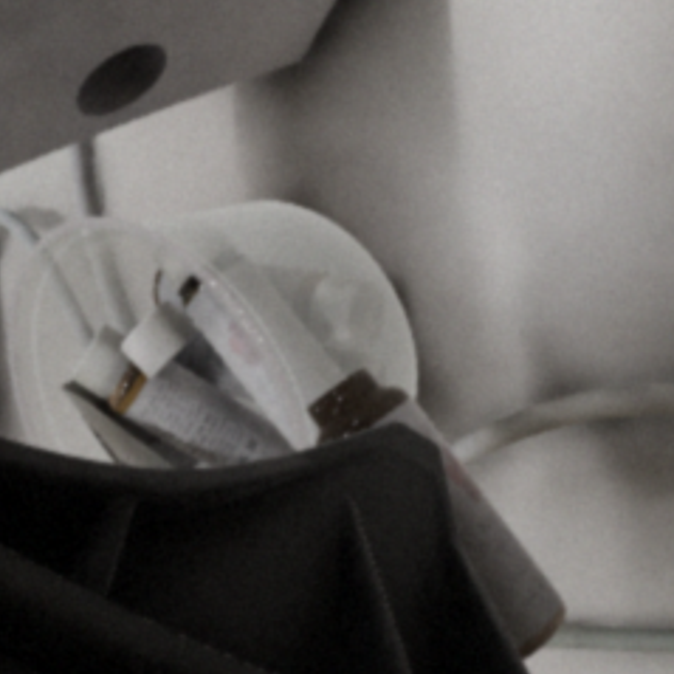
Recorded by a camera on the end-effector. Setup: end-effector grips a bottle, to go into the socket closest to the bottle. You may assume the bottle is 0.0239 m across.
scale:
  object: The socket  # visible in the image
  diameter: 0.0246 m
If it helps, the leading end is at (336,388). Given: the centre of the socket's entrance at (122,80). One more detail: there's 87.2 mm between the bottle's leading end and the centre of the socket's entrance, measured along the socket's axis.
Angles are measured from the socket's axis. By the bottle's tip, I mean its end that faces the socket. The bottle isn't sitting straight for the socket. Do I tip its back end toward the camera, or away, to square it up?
Away

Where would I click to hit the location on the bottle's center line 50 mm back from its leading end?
(473,572)

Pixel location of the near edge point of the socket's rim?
(107,58)

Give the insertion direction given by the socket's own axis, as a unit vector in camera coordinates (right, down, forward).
[-0.58, -0.80, 0.17]

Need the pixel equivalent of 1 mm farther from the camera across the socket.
2.0

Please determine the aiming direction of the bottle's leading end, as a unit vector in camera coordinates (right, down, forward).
[-0.59, -0.79, 0.20]

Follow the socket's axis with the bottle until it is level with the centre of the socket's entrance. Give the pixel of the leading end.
(125,84)

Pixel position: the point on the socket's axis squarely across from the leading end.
(335,388)

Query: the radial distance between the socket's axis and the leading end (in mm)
2.7 mm
